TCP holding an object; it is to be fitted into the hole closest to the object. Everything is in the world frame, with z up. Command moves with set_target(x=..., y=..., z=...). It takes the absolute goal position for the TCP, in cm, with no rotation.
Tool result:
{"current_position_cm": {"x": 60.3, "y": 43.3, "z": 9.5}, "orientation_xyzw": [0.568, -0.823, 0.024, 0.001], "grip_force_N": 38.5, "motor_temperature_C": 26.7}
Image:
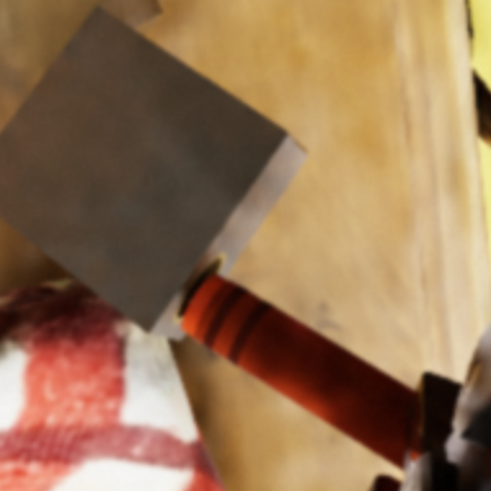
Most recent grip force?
38.5 N
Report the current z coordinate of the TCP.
9.5
